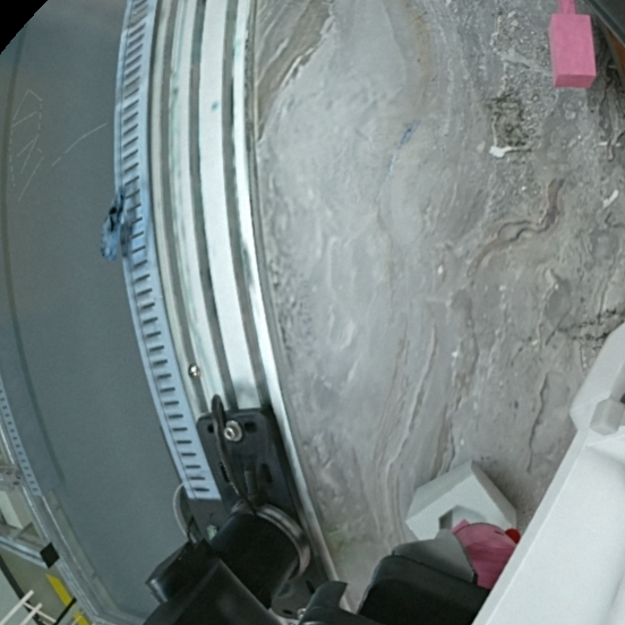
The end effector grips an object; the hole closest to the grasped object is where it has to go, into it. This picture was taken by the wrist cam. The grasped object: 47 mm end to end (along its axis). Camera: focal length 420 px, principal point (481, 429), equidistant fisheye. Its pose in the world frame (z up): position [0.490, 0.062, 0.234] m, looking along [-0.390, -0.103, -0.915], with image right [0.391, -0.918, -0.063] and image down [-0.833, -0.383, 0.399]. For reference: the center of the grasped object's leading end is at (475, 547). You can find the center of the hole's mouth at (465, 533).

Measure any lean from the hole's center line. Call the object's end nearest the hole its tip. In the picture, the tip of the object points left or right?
left

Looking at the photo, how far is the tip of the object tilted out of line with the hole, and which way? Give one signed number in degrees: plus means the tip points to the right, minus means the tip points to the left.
-2°

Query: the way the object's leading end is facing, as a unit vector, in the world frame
[-0.42, 0.02, -0.91]

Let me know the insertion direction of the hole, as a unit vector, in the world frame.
[-0.40, 0.00, -0.92]

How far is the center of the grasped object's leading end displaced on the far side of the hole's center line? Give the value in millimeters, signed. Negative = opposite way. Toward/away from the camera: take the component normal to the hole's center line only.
-2.6

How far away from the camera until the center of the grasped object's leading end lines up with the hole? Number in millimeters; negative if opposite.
2.6

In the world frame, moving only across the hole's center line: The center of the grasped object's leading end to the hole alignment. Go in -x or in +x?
-x

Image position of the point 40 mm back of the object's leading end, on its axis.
(487, 577)

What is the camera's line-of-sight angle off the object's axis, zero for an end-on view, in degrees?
18°

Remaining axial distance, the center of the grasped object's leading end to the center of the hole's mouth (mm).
35.5 mm

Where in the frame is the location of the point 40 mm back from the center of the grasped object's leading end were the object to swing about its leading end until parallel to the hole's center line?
(484, 578)

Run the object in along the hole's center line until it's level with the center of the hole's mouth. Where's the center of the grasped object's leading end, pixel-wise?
(470, 528)
